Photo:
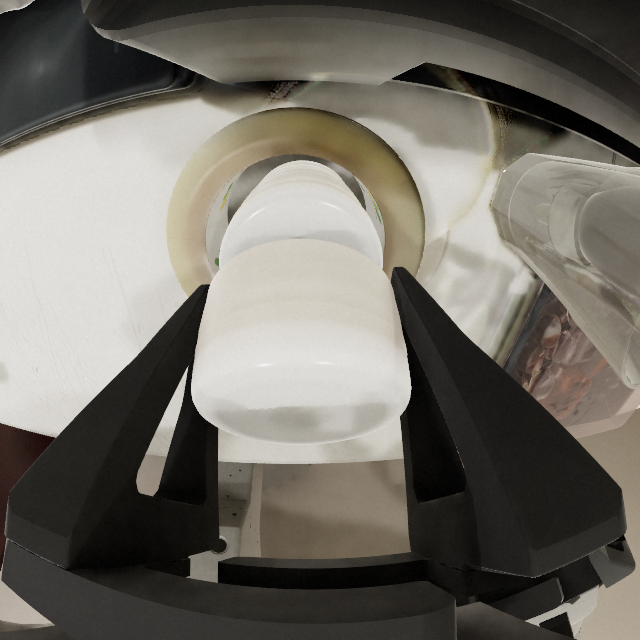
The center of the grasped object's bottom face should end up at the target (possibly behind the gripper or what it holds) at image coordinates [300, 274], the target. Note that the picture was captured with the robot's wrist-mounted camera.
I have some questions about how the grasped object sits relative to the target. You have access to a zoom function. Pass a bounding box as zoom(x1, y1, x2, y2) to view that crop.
zoom(110, 100, 450, 440)
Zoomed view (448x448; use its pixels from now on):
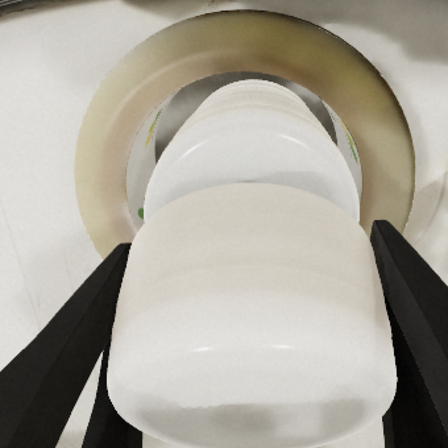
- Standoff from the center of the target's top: 11.1 mm
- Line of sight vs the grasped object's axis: 52 degrees
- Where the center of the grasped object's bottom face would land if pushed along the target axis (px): (251, 255)
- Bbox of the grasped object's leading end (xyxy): [128, 182, 374, 342]
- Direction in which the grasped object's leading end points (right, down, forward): [-0.04, -0.80, 0.60]

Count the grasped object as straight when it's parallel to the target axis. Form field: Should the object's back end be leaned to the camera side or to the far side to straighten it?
The back end should be leaned 19° to the camera side.
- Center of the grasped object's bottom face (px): (251, 280)
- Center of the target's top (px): (251, 229)
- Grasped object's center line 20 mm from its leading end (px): (251, 362)

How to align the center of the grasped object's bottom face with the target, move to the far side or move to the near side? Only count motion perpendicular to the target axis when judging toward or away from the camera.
Near side

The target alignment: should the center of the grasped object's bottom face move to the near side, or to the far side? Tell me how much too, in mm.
Near side, 6.8 mm
